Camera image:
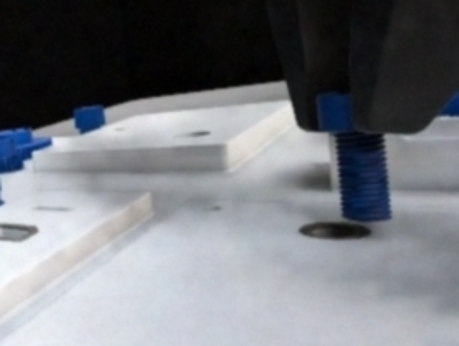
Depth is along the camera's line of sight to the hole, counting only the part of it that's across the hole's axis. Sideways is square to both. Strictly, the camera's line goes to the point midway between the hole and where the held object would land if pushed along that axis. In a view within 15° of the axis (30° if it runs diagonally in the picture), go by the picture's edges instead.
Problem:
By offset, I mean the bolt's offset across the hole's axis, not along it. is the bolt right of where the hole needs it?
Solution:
yes

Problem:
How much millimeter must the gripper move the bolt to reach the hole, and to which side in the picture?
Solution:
5.5 mm to the left

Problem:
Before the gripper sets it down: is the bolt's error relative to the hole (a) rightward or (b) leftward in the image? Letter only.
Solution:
a

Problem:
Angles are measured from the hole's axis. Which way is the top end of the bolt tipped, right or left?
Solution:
It's tipped left.
